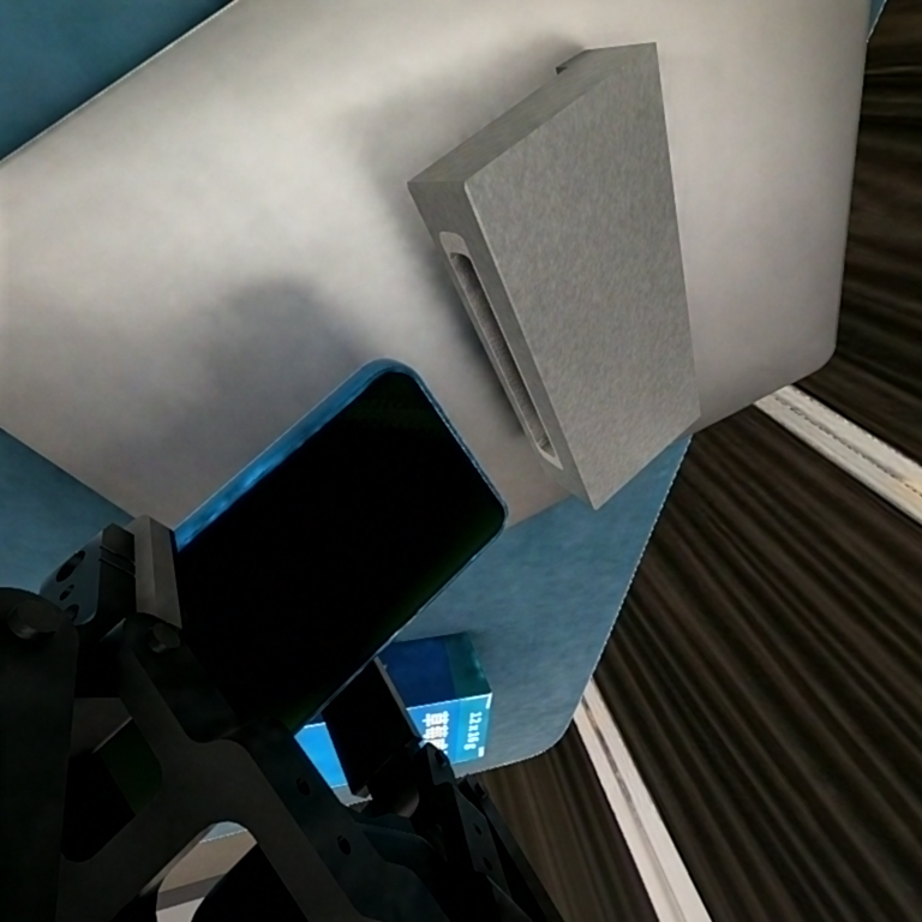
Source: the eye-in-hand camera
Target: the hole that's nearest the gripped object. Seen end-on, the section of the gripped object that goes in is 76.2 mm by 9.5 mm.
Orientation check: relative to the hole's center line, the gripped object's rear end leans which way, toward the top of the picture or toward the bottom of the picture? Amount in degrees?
Down, 3.1 degrees
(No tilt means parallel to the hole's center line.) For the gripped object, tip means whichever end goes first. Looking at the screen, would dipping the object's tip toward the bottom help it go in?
Yes
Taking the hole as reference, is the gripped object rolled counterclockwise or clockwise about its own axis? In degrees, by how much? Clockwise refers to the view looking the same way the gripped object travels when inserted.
0.0 degrees
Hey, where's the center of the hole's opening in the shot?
[510, 371]
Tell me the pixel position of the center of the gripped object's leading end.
[463, 442]
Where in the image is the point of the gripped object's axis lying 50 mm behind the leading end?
[335, 561]
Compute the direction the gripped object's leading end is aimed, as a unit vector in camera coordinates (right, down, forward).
[0.72, -0.68, 0.14]
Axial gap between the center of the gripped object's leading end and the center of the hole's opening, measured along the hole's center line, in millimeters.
25 mm
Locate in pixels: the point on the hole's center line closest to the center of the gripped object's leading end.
[447, 423]
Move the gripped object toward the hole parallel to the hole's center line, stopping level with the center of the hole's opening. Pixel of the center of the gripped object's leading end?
[526, 390]
